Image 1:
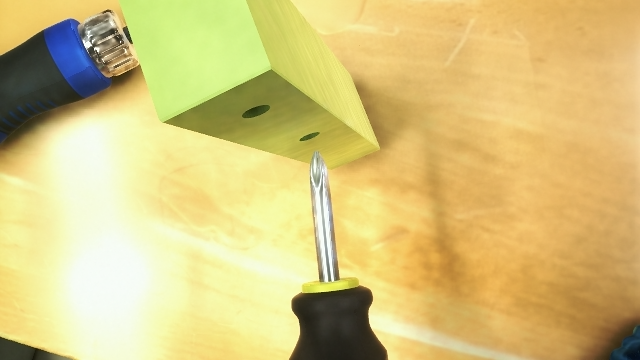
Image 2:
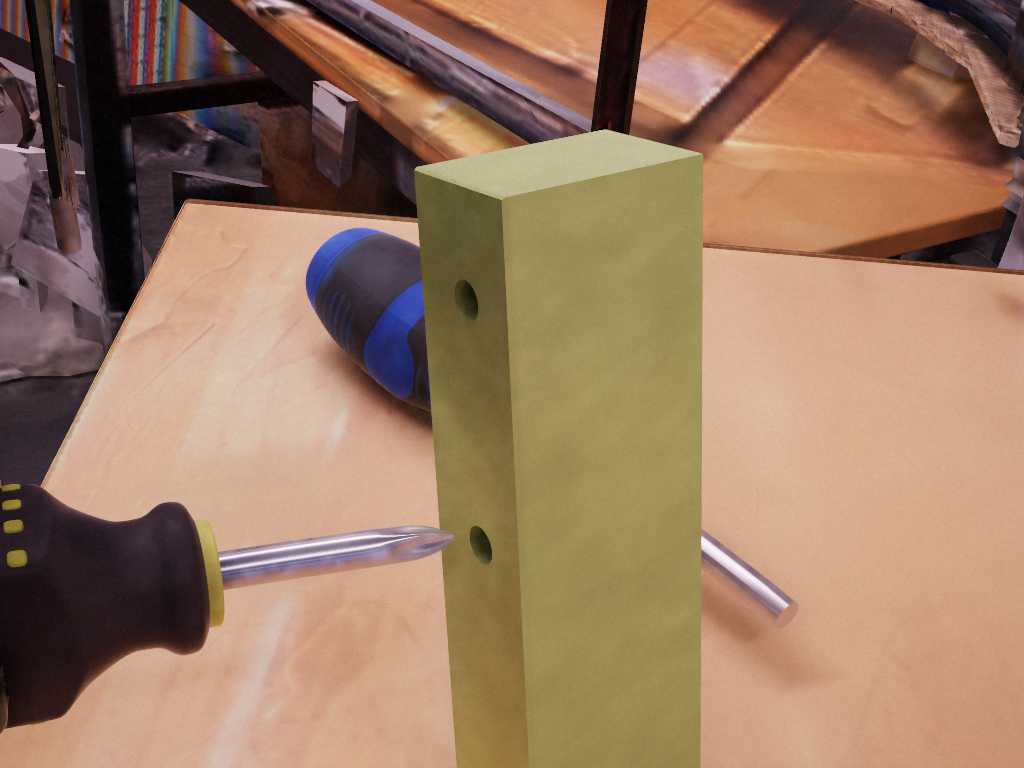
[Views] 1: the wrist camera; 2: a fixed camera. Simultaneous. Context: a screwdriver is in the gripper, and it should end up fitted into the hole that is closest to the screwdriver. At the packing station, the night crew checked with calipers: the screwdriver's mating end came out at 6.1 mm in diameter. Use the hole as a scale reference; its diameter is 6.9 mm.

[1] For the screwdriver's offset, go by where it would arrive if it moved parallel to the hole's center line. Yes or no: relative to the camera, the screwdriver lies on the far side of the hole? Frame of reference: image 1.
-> No
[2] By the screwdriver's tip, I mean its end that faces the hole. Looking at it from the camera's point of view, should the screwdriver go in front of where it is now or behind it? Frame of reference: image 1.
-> behind
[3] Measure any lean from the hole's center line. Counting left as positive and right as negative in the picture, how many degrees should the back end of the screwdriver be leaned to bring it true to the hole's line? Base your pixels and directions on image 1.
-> -15°
